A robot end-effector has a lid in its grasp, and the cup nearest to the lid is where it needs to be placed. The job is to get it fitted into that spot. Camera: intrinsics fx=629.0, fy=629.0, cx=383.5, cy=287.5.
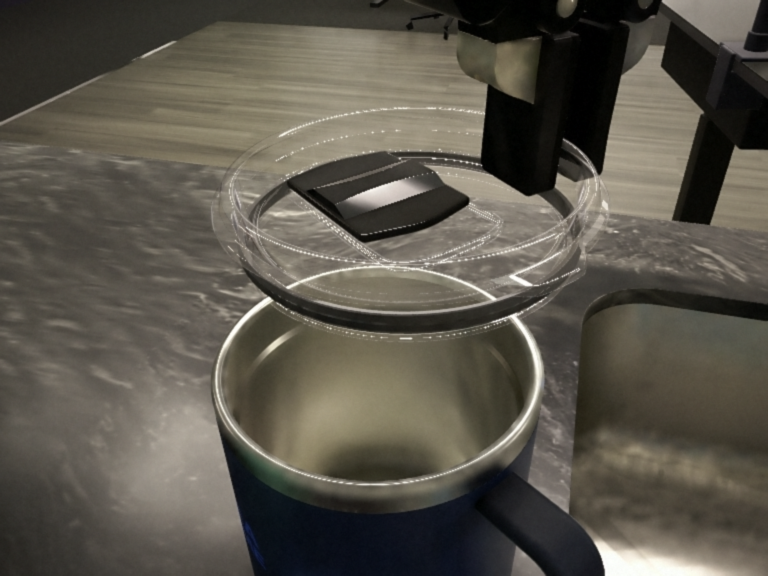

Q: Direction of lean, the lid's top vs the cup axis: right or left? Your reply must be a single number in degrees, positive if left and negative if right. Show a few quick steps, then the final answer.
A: Bottom at (408, 239)
10 mm back along its center line: (407, 202)
If it were straight, that would be at (408, 203)
The difference has a component of 0.8 px left
At about 4.21 px/mm, that's 0.8 / 4.21 = 0.2 mm
Its top leans asin(0.2 / 10) = 1° that way, so its bottom points right
So: 1
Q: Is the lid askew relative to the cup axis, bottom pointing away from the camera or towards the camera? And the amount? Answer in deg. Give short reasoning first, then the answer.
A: If it were straight, the lid would be seen about 59° from end-on
It's seen about 60° from end-on
Its top leans 60 - 59 = 1° away from the camera, so its bottom points towards the camera
So: towards, 1°
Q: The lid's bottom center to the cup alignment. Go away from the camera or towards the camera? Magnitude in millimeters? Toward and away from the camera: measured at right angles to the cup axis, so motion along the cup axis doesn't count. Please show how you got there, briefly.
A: Bottom at (408, 239), cup at (377, 353)
Gap along the axis ≈ 33.7 mm
Pushed straight in, it lands at (407, 343)
Its miss has a component of 9.5 px away from the camera
Scale that way ≈ 2.39 px/mm
Offset = 9.5 / 2.39 = 4.0 mm
So: towards, 4.0 mm
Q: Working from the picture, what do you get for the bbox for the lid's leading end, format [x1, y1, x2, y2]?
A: [244, 171, 575, 342]
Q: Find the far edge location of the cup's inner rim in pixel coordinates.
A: (378, 268)
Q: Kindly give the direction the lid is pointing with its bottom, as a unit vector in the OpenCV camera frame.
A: [0.04, 0.82, 0.57]
